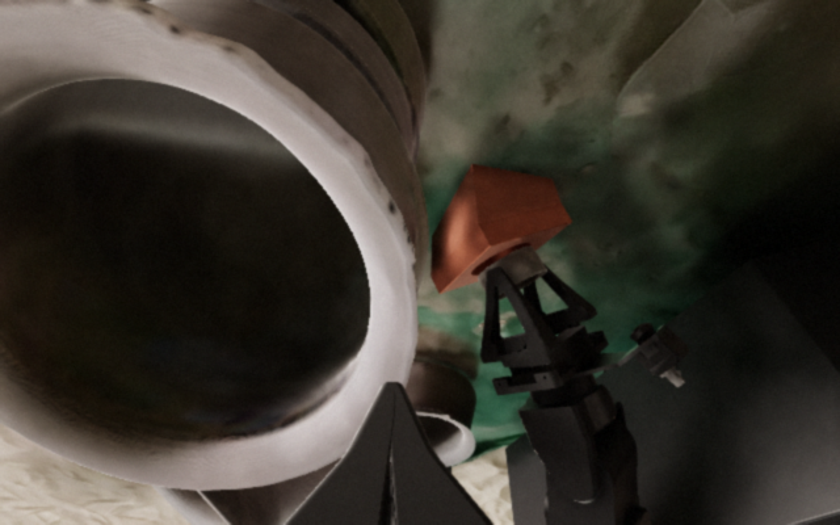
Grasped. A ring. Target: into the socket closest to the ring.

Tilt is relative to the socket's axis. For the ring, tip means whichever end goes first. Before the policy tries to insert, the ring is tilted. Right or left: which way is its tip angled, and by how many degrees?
Left, 3 degrees

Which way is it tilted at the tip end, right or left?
left

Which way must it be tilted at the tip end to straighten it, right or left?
right
